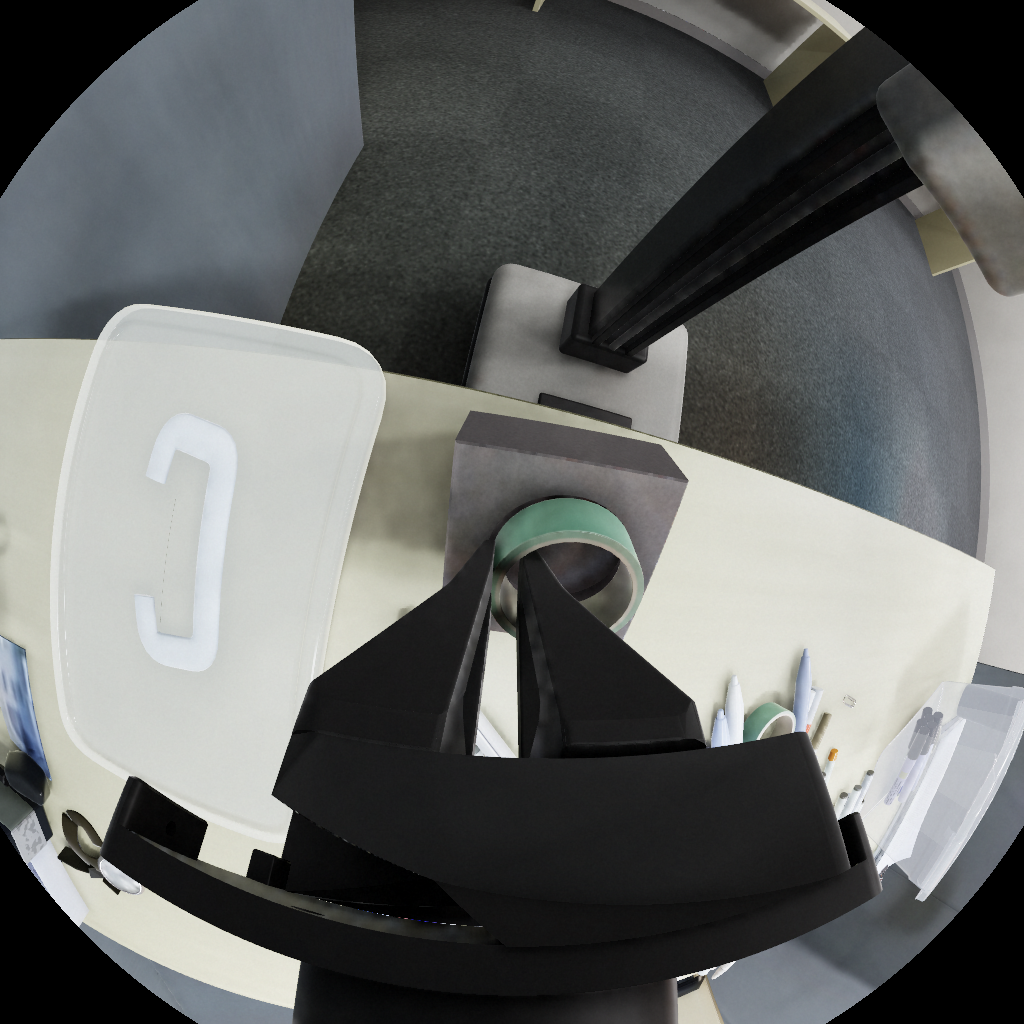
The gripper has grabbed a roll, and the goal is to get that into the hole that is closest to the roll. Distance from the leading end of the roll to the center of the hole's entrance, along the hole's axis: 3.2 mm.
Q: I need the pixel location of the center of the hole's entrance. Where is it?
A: (559, 560)

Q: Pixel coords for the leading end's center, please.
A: (562, 560)

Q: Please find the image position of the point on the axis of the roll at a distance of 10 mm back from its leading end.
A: (564, 581)

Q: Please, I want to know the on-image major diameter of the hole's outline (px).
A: 146 px

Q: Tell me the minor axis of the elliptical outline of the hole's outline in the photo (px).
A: 118 px

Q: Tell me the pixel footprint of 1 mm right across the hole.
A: 3.2

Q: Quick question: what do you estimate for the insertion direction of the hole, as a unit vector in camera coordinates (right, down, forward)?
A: [0.04, -0.49, 0.87]

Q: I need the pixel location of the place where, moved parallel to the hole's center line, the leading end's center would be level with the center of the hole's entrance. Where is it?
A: (561, 554)

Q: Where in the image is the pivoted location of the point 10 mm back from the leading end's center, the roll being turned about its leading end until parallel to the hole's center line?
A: (564, 581)

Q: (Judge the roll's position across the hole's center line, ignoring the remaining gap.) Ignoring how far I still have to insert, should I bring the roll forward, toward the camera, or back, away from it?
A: I should bring it back.

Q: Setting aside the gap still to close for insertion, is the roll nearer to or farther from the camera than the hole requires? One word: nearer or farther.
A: nearer

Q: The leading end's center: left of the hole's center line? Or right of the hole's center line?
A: Right

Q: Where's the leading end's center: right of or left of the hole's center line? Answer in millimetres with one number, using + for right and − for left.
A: 1

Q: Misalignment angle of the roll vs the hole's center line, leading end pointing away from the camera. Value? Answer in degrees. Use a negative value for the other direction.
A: -1
